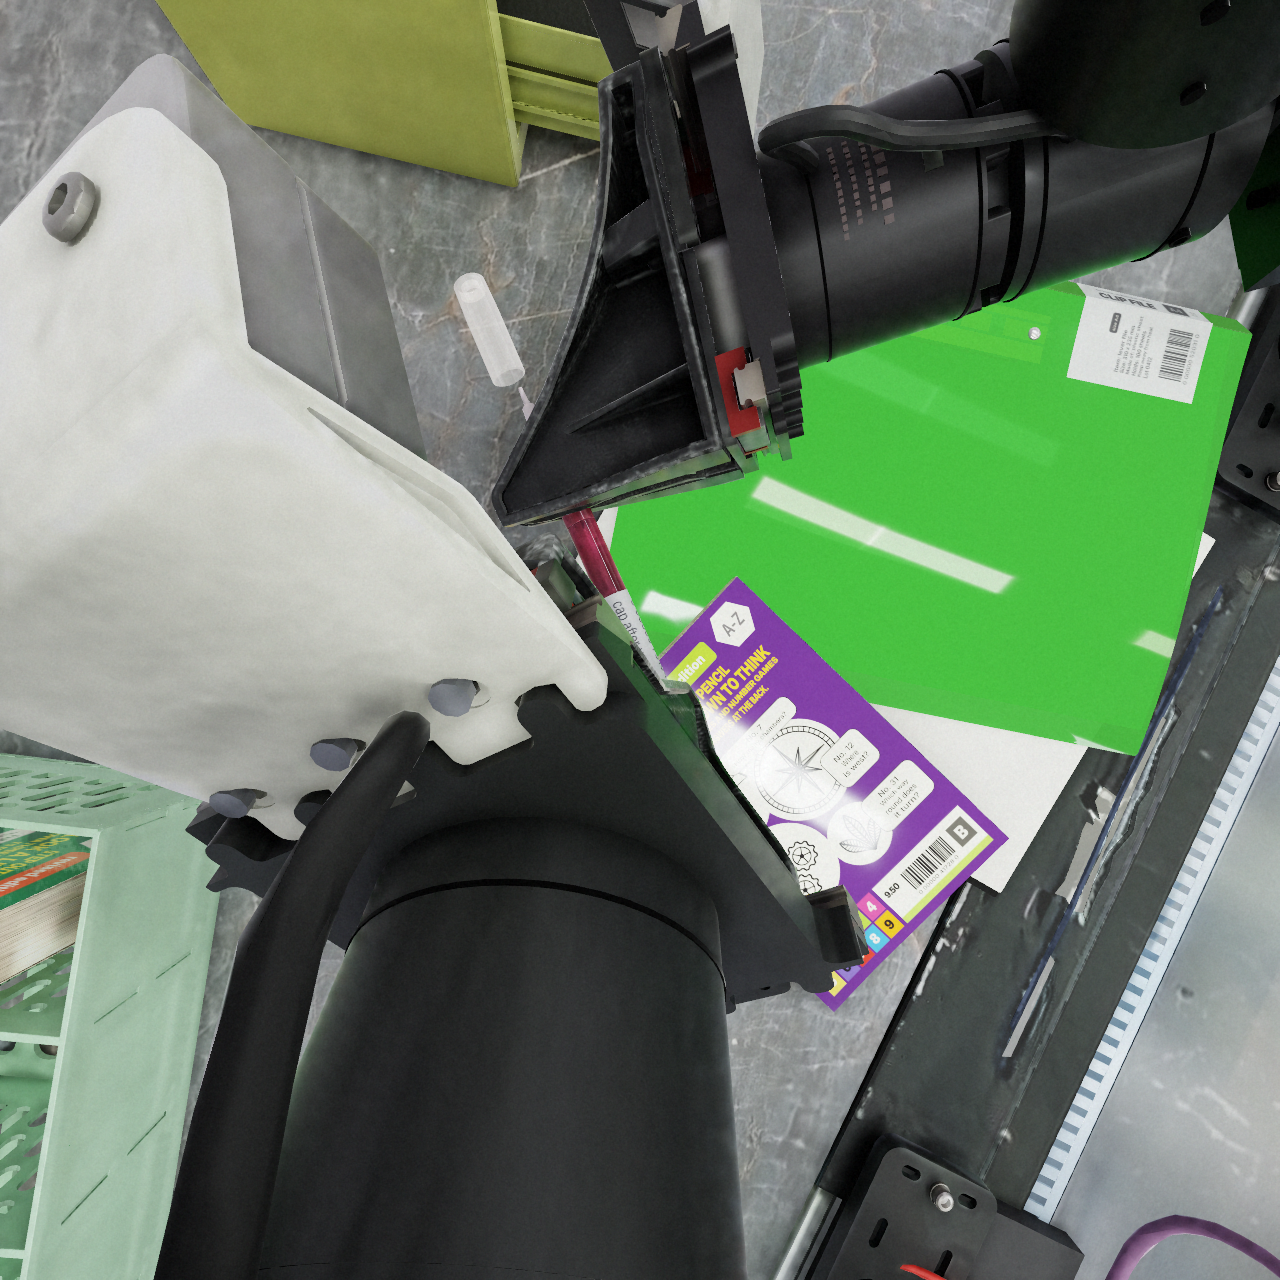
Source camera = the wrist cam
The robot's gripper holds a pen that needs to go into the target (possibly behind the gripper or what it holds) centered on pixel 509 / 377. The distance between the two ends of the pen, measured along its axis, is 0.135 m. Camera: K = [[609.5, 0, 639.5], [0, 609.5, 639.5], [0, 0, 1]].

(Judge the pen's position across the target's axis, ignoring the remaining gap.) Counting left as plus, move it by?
1.9 mm
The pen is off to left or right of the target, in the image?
Right
